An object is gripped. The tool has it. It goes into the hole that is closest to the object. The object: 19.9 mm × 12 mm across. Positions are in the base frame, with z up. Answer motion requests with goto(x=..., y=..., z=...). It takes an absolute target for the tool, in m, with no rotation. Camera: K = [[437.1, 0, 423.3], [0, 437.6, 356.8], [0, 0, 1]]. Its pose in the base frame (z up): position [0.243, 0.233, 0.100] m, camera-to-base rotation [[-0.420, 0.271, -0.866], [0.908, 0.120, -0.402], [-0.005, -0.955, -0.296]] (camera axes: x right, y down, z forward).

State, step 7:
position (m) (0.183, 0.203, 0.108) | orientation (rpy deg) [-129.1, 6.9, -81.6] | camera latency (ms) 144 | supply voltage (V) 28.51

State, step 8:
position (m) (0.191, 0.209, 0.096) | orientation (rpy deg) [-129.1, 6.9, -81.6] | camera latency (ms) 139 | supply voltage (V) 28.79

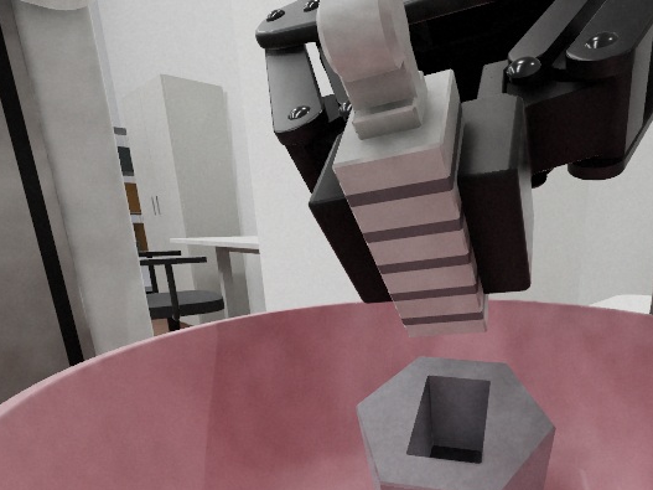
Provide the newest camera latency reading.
139 ms
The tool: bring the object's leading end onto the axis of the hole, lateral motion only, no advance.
goto(x=0.194, y=0.209, z=0.095)
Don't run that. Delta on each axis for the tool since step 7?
(0.008, 0.006, -0.012)
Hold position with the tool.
goto(x=0.191, y=0.209, z=0.096)
